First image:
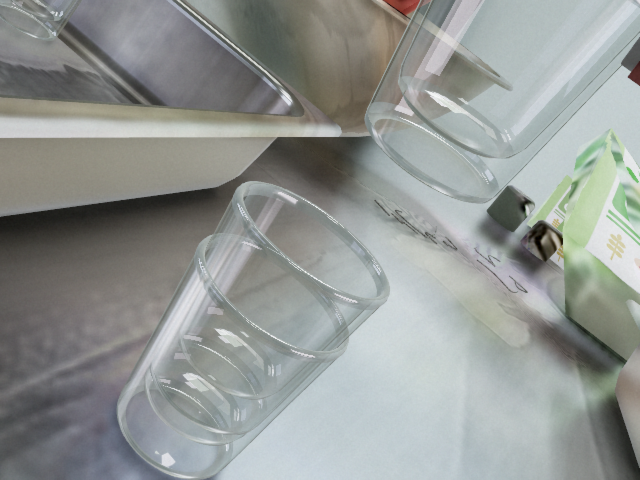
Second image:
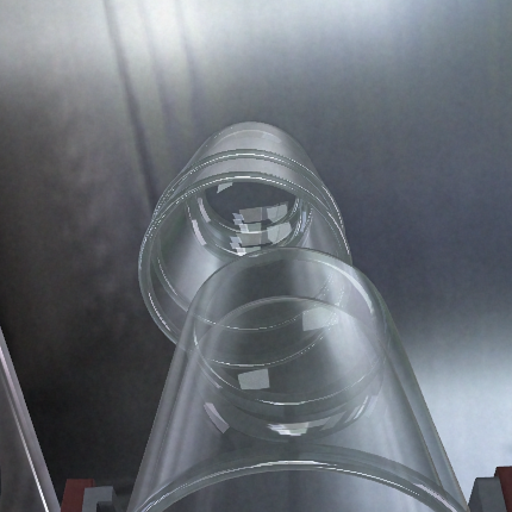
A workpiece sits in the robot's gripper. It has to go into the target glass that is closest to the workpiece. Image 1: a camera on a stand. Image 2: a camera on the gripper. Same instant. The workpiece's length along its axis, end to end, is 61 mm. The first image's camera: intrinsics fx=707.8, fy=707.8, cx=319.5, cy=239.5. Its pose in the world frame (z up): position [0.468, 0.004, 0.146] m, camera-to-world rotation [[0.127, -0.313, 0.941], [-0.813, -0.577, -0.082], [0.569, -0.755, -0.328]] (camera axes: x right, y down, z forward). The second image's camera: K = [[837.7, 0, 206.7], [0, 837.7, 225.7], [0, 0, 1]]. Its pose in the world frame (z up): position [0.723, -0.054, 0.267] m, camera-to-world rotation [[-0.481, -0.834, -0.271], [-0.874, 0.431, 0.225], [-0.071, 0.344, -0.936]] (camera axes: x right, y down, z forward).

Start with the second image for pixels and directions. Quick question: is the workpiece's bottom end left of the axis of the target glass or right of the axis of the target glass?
right

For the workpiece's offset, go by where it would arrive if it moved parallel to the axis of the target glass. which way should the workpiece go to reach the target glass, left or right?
left

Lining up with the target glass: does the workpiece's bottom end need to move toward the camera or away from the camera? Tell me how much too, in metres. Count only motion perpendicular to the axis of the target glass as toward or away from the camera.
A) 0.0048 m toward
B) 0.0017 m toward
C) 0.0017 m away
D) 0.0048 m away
D

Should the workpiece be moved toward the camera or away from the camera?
away from the camera

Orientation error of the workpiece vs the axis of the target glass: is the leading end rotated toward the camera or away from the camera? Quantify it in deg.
10° toward

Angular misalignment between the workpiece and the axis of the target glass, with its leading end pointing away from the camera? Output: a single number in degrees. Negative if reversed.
-10

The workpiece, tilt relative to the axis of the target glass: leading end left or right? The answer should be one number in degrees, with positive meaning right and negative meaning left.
0
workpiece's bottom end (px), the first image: (427, 157)
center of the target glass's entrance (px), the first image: (316, 238)
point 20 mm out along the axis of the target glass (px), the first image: (358, 182)
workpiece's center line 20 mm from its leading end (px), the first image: (471, 93)
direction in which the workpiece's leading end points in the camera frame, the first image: [-0.47, 0.74, 0.48]
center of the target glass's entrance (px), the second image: (244, 276)
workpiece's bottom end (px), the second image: (286, 328)
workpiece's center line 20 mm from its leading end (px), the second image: (289, 397)
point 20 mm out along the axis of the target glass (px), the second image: (241, 313)
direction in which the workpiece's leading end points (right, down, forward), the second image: [0.06, -0.51, 0.86]
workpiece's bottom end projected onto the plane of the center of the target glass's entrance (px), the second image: (284, 258)
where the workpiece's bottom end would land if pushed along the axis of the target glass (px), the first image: (347, 260)
